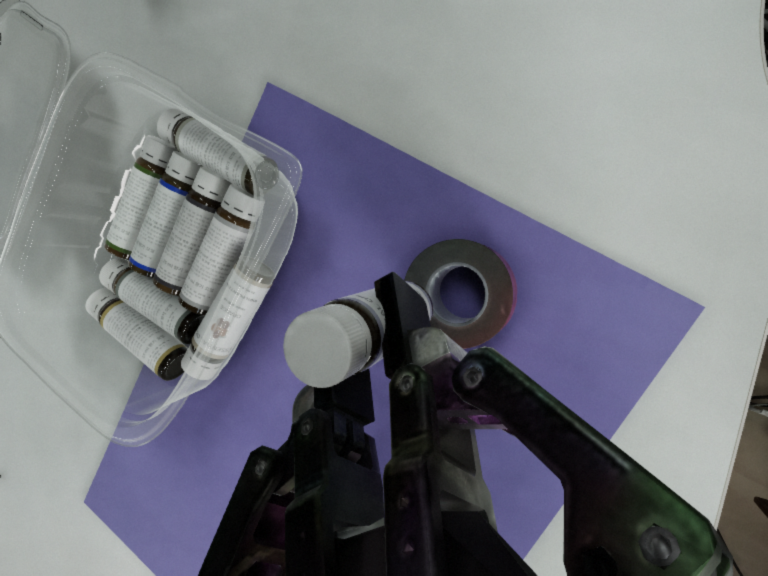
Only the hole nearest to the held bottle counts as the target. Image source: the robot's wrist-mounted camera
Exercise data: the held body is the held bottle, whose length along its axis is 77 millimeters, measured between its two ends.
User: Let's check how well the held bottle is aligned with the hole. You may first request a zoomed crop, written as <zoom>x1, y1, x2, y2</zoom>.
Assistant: <zoom>230, 160, 490, 420</zoom>
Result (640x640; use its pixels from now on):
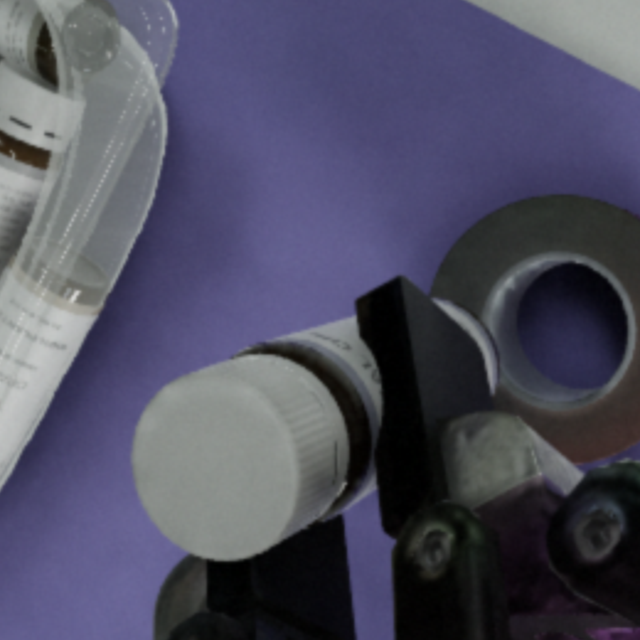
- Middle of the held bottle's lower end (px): (436, 364)
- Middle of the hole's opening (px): (557, 331)
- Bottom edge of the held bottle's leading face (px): (438, 431)
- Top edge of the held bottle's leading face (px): (435, 297)
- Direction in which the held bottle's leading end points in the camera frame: [0.37, -0.11, 0.92]
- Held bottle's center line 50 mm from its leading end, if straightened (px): (322, 394)
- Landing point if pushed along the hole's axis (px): (478, 353)
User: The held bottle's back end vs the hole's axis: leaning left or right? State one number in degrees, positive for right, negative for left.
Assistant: -1
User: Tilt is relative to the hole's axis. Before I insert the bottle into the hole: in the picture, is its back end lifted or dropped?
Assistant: Dropped
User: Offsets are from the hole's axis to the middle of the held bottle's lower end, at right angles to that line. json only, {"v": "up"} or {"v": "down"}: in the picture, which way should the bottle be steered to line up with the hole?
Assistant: {"v": "up"}
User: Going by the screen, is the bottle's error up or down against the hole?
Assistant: The error is down on the screen.
